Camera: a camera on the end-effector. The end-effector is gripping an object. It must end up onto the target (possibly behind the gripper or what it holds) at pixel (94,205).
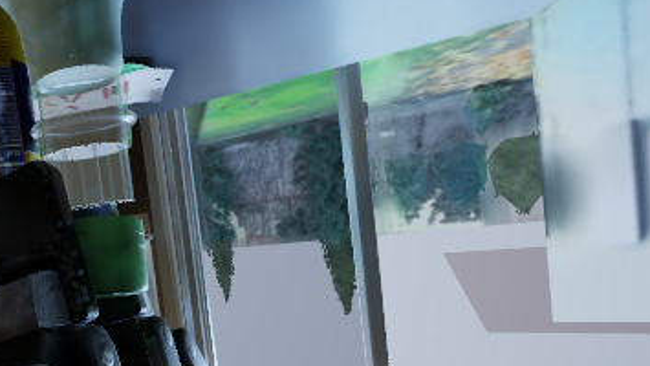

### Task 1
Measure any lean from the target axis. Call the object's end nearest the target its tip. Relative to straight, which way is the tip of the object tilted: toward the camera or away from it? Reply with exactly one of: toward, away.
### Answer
away
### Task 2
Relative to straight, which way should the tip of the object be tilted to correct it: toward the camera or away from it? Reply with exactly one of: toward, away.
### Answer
toward
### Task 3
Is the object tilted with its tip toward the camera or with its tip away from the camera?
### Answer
It's tilted 12° with its tip away from the camera.
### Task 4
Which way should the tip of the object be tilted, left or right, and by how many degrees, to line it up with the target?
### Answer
Left, 2 degrees
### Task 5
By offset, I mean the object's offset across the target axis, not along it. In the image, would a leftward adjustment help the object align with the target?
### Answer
No
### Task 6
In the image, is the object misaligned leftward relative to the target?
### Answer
Yes
